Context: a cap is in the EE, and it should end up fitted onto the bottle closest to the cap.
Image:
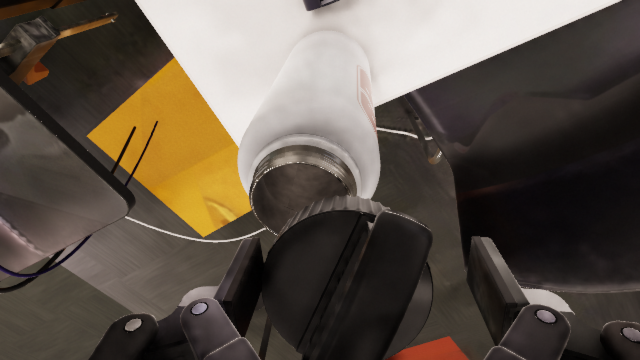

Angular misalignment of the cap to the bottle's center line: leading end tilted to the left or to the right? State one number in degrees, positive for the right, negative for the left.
3

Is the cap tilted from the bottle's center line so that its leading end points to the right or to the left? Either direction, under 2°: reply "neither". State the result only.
right

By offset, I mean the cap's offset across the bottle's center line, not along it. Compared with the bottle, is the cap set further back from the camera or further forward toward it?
Further back

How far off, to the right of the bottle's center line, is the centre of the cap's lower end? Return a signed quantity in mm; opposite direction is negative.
25.8

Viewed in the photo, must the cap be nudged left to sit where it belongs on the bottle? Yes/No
Yes

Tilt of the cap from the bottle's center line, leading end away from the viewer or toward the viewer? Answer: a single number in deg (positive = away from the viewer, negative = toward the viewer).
21
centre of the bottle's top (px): (301, 205)
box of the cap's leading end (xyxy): [273, 194, 421, 331]
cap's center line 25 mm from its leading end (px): (344, 294)
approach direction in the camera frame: [0.08, -0.56, 0.82]
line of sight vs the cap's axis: 26°
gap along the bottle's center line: 38.1 mm
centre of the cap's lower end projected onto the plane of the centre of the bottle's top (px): (347, 213)
